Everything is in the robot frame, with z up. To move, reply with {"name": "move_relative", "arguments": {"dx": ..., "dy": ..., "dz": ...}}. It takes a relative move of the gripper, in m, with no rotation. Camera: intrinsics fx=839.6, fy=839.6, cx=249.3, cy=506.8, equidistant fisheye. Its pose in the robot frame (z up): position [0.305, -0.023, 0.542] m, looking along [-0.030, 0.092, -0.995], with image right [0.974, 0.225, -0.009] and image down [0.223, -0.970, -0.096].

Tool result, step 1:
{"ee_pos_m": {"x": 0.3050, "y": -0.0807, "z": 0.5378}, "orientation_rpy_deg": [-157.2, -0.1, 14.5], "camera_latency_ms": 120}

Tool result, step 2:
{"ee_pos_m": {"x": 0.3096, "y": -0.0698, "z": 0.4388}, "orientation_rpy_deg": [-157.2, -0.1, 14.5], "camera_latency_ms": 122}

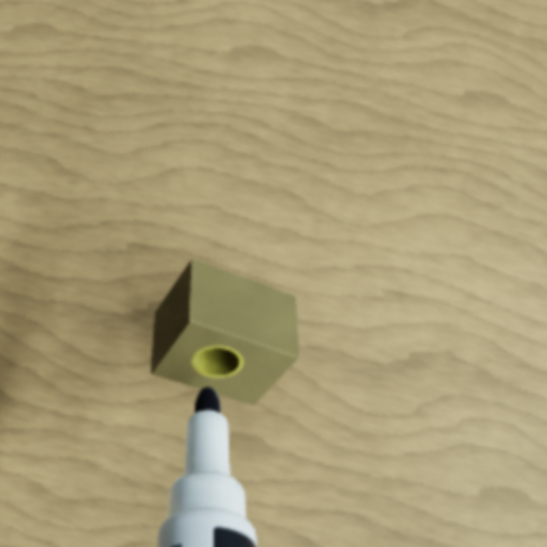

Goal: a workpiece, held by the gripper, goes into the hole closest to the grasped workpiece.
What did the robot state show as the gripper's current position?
{"x": 0.3096, "y": -0.0698, "z": 0.4388}

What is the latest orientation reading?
[-157.2, -0.1, 14.5]

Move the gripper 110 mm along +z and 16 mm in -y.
{"name": "move_relative", "arguments": {"dx": 0.0000, "dy": -0.0160, "dz": 0.1100}}

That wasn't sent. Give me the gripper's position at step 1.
{"x": 0.3050, "y": -0.0807, "z": 0.5378}
